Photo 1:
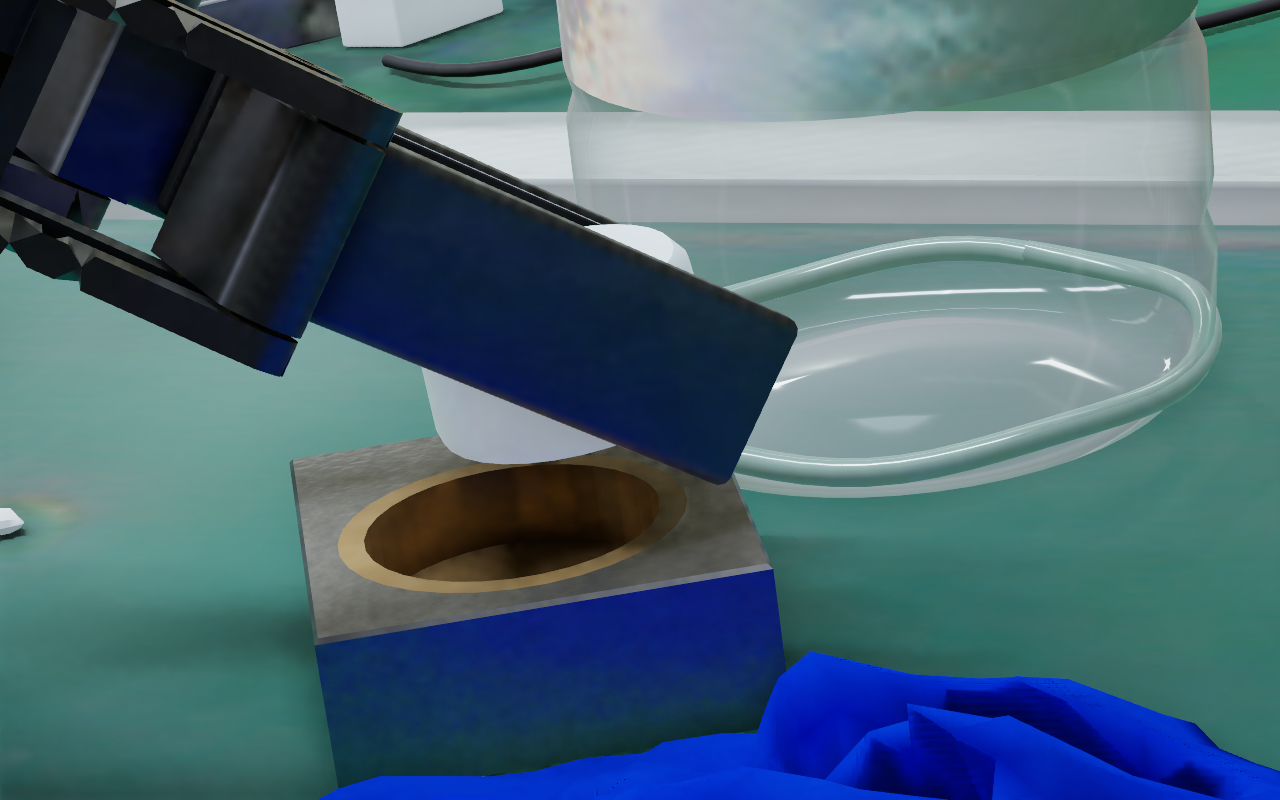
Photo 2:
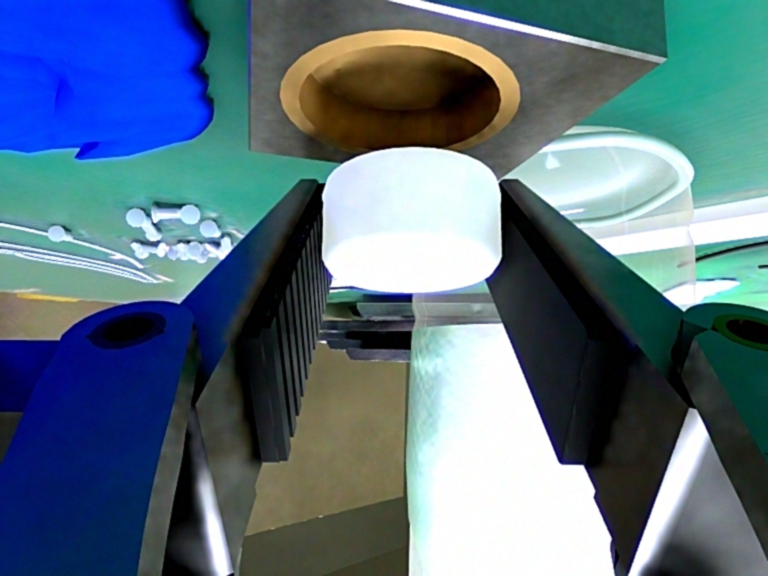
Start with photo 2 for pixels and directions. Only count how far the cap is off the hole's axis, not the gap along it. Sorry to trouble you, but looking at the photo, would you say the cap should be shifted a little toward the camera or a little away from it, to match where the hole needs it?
toward
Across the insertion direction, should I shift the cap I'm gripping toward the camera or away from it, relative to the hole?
I should shift it toward the camera.
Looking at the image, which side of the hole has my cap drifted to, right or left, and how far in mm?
Right, 2.6 mm
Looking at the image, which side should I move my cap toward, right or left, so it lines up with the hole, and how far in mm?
Left, 2.6 mm
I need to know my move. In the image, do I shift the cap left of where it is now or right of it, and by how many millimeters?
Left of it, 2.6 mm
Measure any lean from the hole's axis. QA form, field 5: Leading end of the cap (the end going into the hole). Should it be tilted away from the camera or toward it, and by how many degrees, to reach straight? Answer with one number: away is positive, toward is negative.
-6°
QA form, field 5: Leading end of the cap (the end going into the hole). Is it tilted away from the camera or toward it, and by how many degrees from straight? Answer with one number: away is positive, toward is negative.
6°
